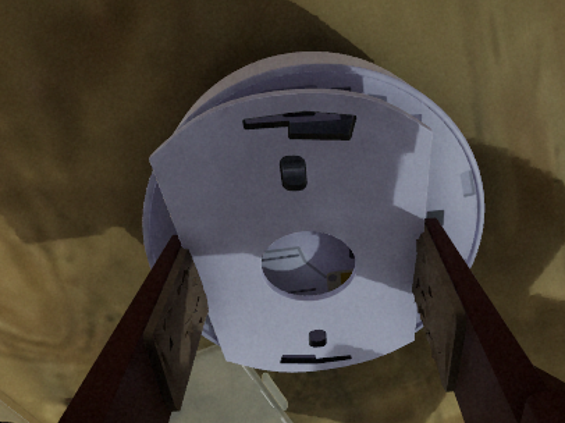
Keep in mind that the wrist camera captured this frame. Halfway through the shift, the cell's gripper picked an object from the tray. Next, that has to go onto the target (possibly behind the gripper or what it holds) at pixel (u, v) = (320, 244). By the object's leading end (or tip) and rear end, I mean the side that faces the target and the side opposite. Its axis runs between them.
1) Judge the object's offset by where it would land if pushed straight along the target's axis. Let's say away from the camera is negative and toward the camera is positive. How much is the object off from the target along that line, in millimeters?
+1 mm
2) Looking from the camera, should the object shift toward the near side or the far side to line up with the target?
Far side
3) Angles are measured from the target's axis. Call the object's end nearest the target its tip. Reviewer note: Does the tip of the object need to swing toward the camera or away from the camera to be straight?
The tip needs to swing 10° away from the camera.
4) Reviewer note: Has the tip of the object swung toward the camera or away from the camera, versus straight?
The tip has swung 10° toward the camera.
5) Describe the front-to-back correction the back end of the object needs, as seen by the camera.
Leaning toward the camera
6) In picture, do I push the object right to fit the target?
Yes
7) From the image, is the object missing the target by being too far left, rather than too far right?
Yes
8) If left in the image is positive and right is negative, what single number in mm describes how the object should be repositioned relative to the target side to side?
-5 mm
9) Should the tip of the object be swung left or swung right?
It should be swung left.
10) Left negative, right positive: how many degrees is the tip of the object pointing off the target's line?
5°
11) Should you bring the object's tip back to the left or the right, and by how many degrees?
The left, 5°
